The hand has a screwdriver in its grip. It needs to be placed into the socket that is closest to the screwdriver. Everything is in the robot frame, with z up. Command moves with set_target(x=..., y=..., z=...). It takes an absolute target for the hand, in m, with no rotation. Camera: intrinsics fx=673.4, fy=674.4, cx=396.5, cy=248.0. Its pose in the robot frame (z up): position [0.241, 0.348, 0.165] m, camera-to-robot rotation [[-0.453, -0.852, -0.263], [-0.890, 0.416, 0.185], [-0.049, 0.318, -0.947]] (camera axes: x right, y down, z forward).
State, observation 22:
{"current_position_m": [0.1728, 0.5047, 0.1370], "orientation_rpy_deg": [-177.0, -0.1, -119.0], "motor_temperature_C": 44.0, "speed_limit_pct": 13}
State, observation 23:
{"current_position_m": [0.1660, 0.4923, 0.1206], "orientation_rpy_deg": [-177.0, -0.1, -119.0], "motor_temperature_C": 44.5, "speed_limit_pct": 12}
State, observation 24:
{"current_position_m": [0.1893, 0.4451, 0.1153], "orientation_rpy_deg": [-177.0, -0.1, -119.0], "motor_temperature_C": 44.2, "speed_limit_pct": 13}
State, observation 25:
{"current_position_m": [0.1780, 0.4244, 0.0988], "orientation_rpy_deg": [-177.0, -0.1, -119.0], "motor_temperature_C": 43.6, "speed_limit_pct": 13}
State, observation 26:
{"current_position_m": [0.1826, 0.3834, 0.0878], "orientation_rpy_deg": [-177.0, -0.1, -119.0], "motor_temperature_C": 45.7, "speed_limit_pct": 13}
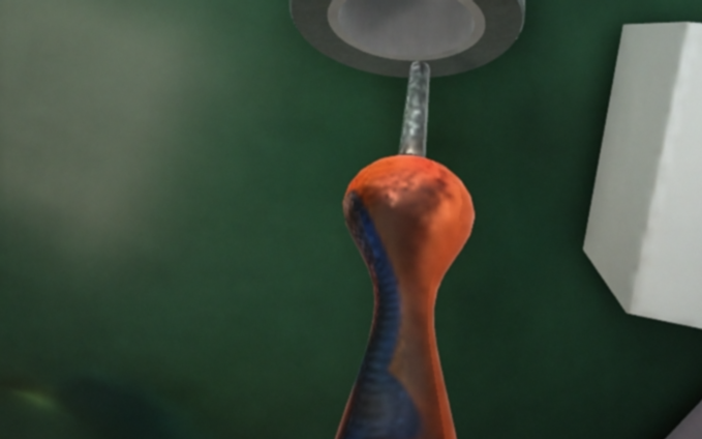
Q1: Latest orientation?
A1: [-177.0, -0.1, -119.0]
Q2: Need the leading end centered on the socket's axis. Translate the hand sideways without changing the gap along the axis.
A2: set_target(x=0.1847, y=0.3852, z=0.0893)
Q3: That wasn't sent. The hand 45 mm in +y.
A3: set_target(x=0.1826, y=0.4284, z=0.0878)
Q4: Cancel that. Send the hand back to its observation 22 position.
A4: set_target(x=0.1728, y=0.5047, z=0.1370)
